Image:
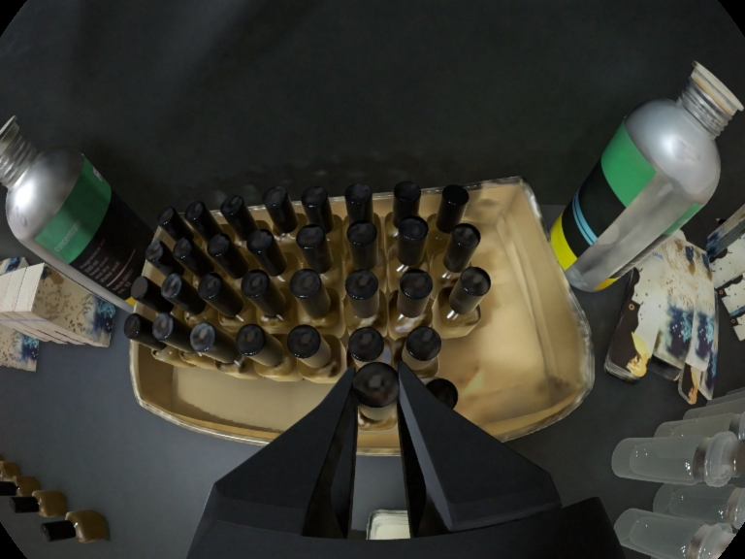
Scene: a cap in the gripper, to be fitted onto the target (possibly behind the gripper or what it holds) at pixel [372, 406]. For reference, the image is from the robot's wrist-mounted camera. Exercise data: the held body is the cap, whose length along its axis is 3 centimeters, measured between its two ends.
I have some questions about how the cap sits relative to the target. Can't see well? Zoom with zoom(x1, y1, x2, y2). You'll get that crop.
zoom(330, 350, 430, 450)
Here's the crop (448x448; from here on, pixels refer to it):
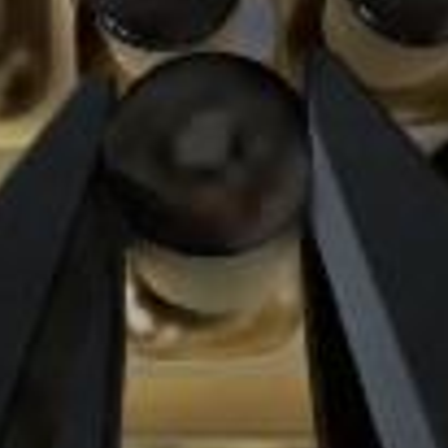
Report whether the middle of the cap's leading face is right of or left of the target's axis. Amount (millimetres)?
right, 2 mm
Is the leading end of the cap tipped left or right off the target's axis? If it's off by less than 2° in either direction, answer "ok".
ok
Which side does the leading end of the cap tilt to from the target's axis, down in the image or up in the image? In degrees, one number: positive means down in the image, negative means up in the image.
10
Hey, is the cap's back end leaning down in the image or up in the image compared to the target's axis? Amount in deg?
up, 10°
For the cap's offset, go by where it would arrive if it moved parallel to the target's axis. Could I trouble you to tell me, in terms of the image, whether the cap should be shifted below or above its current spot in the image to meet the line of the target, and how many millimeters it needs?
Below, 2 mm
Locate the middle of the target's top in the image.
(192, 253)
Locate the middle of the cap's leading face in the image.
(213, 230)
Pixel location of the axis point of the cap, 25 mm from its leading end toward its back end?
(211, 164)
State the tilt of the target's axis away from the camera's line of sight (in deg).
2°
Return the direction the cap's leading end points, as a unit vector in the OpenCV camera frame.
[0.02, 0.56, 0.83]
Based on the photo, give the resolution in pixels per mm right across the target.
10.7
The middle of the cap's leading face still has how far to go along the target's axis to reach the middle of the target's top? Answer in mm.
Hard to tell from nearly end-on: roughly 0 to 8 mm. A side view would settle it.
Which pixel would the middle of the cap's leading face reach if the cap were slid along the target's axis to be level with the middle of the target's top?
(214, 231)
